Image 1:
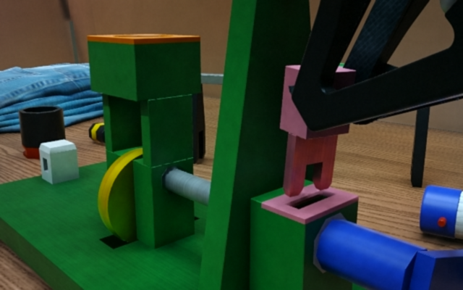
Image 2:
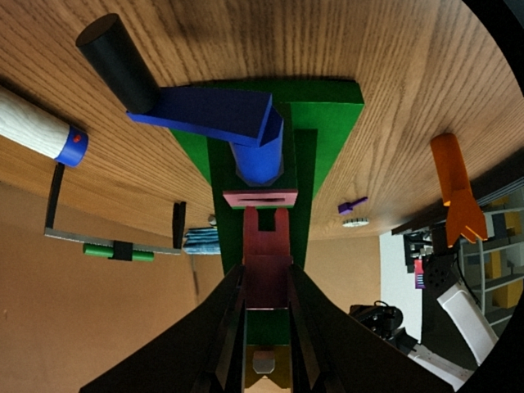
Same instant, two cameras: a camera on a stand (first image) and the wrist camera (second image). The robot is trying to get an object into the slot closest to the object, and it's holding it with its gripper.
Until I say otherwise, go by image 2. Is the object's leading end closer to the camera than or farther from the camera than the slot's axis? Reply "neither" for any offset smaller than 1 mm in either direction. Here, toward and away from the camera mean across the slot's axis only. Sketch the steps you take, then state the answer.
Image 2: leading end at [265, 207], slot at [261, 200]
Image 1: leading end at [307, 191], slot at [311, 198]
Let g be the gap along the axis, d the offset away from image 2's camera, and s the offset to the right in image 2
s ≈ 2.2 mm
In image 2 it looks 3.2 mm out along the axis: 0.96 g + 0.27 d = 3.2
In image 1 it looks -1.6 mm across the axis (right is positive): -0.77 d - 0.63 s = -1.6
Solving: g = 3.3 mm, d = 0.3 mm
Answer: neither
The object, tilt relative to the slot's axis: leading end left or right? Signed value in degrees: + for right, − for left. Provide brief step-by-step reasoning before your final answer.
Leading end at [265, 207]
30 mm back along its center line: [266, 273]
If it were straight, that would be at [267, 273]
The difference has a component of 0.6 px left
At about 2.3 px/mm, that's 0.6 / 2.3 = 0.3 mm
Its tail end leans asin(0.3 / 30) = 1° that way, so its leading end points right
Answer: +1
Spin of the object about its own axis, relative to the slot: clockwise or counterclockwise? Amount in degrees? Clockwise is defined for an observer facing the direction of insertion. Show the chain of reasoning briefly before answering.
Across its leading end, its midline runs from [244, 206] to [286, 208]
Matched to the slot, that would run from [245, 207] to [287, 206]
So it's rolled about 10° clockwise
Answer: Clockwise, 10 deg
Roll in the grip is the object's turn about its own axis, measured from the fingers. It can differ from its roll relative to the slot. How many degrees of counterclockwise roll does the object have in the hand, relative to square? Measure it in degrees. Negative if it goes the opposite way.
-8
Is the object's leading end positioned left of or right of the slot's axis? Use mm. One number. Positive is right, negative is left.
+2.2
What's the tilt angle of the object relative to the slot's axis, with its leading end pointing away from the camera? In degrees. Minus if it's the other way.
+5
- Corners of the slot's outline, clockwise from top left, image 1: [286, 204], [322, 190], [334, 194], [299, 208]
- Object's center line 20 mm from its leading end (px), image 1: [313, 139]
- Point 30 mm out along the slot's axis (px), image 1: [314, 118]
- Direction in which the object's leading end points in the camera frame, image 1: [-0.06, 0.95, 0.31]
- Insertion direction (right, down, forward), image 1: [0.00, 0.97, 0.26]
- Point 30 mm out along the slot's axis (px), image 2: [261, 266]
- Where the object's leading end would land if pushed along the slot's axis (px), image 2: [265, 200]
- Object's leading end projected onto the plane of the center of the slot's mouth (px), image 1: [306, 200]
